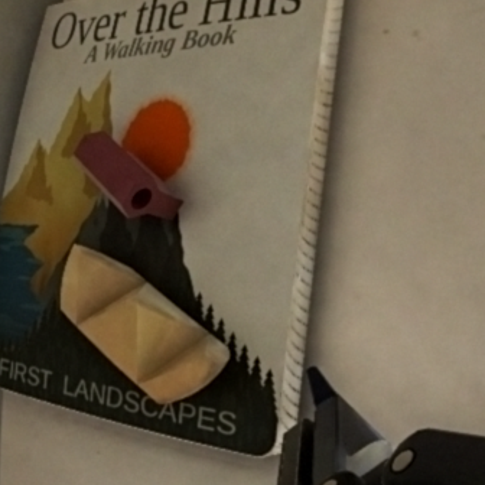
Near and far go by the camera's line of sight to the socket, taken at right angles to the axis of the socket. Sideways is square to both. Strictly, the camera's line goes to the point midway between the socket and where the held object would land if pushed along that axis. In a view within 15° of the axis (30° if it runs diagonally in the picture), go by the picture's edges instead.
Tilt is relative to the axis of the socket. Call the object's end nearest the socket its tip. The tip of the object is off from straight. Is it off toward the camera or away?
away
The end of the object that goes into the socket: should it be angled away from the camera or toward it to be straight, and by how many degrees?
Toward the camera, 12°
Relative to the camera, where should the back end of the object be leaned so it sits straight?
Away from the camera
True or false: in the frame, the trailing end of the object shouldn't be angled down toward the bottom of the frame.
True
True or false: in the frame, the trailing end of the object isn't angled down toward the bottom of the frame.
False
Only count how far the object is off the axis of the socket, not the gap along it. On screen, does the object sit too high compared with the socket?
No
